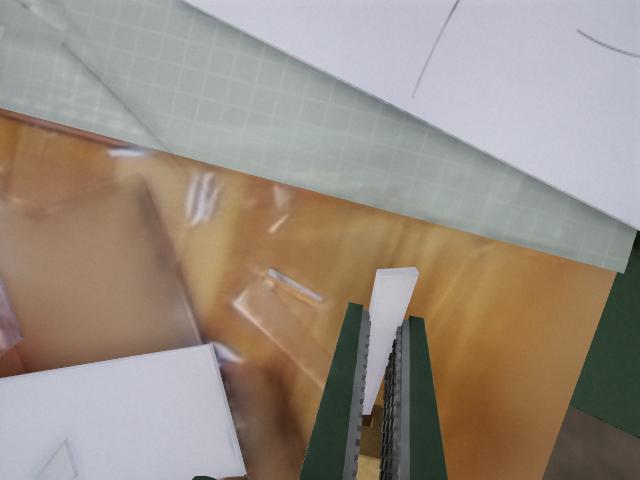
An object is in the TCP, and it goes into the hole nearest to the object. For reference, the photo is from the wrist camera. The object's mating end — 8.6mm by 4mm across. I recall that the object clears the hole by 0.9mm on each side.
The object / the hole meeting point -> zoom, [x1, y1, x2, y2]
[320, 350, 420, 450]
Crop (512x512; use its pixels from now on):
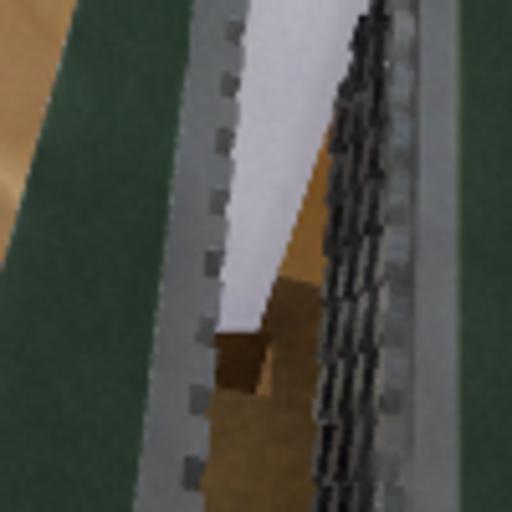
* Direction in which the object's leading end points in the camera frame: [-0.16, 0.88, 0.44]
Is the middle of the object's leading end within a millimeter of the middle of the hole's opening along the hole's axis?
Yes
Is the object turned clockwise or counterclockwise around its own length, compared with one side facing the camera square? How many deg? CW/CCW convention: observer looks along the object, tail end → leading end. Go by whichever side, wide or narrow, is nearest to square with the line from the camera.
20.5° counterclockwise
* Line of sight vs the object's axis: 47.6°
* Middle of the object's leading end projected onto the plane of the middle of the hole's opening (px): (202, 321)
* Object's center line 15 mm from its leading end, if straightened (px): (253, 140)
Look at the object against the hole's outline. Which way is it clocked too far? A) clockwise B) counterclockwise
B
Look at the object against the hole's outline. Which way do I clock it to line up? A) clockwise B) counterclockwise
A
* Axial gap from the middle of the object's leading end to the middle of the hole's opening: 1 mm
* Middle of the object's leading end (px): (204, 312)
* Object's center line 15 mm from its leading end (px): (250, 138)
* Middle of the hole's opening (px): (193, 347)
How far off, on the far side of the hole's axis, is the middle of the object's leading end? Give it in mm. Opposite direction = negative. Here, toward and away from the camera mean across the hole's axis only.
+3
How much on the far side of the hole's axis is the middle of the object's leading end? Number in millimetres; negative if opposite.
+3
